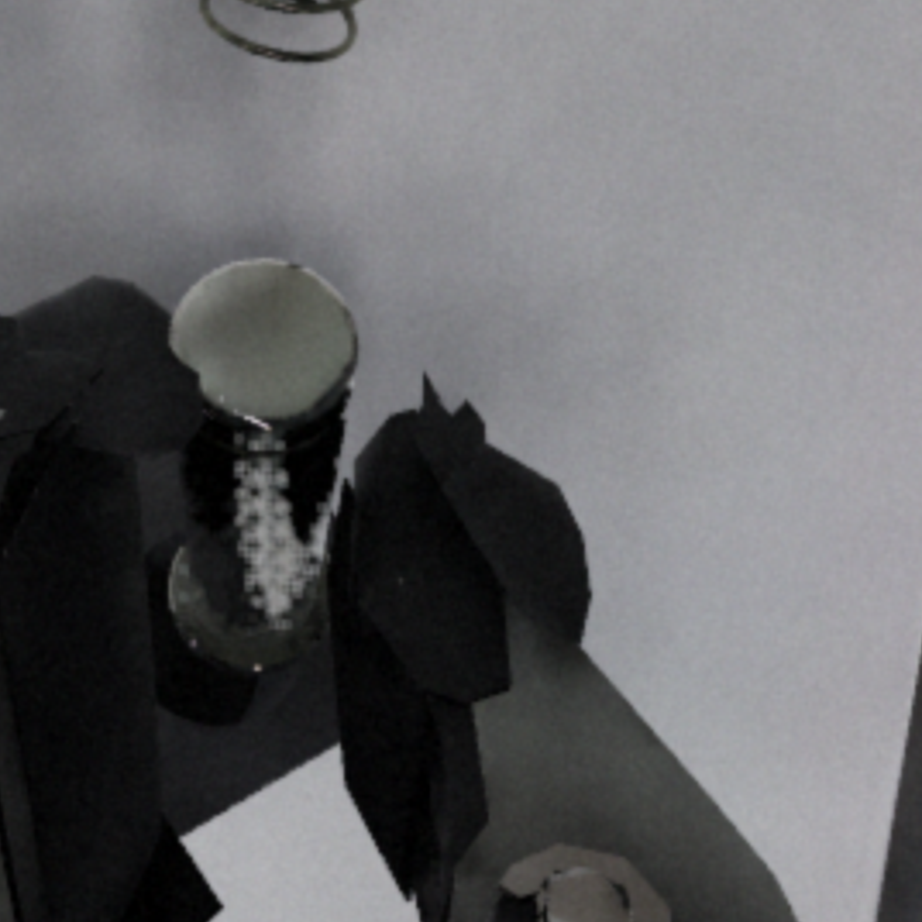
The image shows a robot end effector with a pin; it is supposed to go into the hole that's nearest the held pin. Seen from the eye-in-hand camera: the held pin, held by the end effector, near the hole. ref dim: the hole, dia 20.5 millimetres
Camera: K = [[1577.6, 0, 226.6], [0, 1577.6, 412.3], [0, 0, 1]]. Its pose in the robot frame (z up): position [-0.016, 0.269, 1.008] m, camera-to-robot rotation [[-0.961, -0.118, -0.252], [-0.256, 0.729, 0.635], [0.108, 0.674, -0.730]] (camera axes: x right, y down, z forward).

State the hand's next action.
Tilt the pin's rear end 16° right, pivoting on its leading end. Then slide it straight in.

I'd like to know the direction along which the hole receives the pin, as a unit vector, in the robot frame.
[0.00, 0.89, -0.46]

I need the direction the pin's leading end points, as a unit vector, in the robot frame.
[-0.28, 0.86, -0.42]

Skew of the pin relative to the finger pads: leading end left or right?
Left

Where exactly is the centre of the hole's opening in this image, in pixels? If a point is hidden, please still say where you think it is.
[214, 624]

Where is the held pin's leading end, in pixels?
[252, 595]

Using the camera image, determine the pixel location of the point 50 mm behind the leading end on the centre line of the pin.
[260, 391]

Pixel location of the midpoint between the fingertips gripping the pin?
[259, 482]

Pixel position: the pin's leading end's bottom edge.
[253, 677]

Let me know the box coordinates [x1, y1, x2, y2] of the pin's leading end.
[170, 517, 335, 677]

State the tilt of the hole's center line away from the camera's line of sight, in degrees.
20°

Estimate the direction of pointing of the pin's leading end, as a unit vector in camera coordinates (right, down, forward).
[0.00, 0.38, 0.93]

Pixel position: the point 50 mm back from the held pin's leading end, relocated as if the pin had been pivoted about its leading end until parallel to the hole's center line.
[469, 424]

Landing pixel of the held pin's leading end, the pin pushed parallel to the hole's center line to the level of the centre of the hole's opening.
[217, 623]
